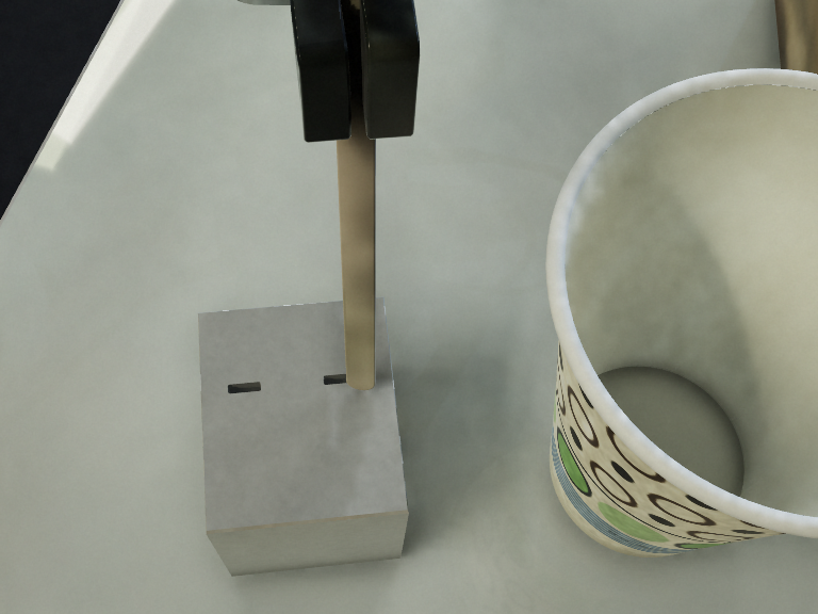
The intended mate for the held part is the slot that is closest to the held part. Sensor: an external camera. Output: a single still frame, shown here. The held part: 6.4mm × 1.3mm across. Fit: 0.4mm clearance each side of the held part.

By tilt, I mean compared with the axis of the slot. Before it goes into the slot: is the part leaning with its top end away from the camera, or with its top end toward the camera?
away

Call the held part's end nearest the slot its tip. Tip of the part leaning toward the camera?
Yes

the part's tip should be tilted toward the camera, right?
no

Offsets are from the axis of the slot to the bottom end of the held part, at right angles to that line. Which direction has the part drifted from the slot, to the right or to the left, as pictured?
It has drifted to the right.

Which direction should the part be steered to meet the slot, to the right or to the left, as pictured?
It should be steered to the left.

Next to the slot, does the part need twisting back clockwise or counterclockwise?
counterclockwise

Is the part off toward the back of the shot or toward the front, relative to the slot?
Toward the front

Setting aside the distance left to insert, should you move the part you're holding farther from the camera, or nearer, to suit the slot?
Farther

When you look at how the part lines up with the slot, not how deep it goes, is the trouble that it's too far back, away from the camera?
No

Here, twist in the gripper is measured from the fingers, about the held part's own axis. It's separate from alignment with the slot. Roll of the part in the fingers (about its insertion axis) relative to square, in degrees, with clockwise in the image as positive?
14.8°

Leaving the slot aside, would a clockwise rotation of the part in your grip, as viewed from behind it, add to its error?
Yes

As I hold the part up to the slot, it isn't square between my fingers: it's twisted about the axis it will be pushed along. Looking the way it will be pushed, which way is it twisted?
Clockwise
